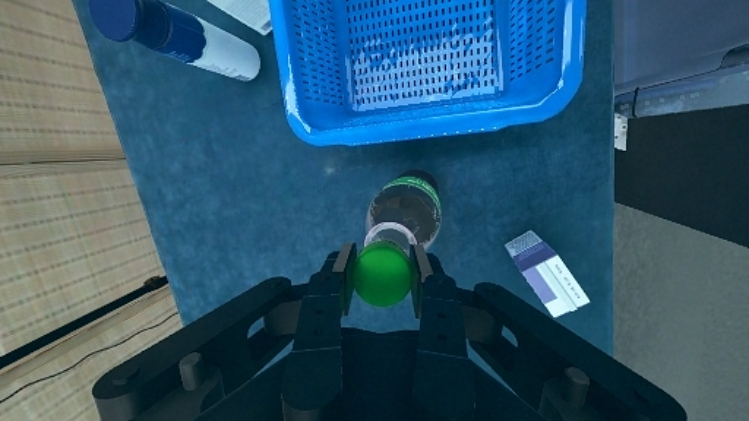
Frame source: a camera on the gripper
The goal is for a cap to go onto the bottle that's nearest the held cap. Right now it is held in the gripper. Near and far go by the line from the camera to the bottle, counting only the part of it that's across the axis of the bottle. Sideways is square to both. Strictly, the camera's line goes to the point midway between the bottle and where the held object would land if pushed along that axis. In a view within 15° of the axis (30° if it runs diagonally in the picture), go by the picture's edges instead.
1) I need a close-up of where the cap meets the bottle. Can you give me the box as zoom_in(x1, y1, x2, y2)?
zoom_in(280, 170, 430, 320)
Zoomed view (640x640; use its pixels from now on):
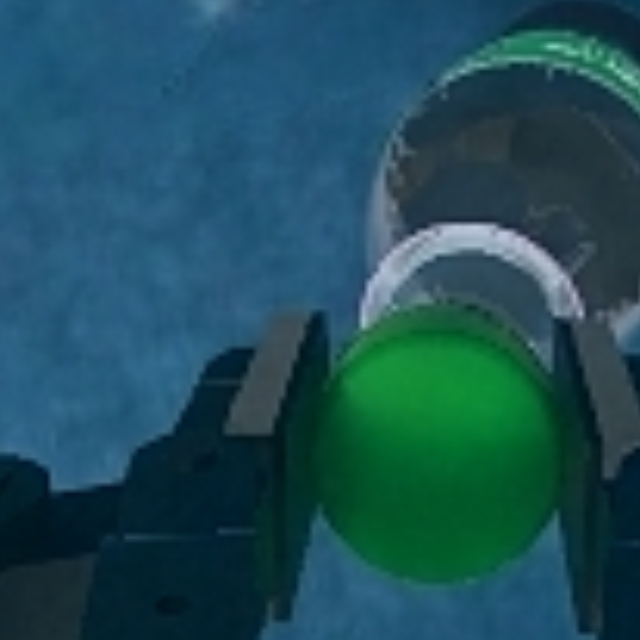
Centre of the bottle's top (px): x=450, y=379
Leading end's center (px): x=438, y=422
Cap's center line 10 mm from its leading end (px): x=437, y=445
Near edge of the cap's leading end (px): x=484, y=312
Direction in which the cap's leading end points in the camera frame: [0.04, -0.06, 1.00]
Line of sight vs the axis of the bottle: 26°
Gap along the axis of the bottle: 7.0 mm
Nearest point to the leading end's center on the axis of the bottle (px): x=440, y=401
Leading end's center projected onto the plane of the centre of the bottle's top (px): x=448, y=399
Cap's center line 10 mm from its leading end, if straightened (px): x=422, y=458
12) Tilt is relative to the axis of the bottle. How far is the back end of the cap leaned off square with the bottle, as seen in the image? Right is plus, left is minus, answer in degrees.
5°
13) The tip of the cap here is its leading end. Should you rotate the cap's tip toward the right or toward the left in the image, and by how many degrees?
Toward the right, 5°
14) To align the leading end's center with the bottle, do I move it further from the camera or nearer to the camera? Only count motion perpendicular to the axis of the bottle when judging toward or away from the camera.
Nearer
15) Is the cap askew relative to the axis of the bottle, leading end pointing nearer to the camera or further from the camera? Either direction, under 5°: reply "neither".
Further
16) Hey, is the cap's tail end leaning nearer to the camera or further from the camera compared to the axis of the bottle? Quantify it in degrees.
13° nearer
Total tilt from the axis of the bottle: 14°
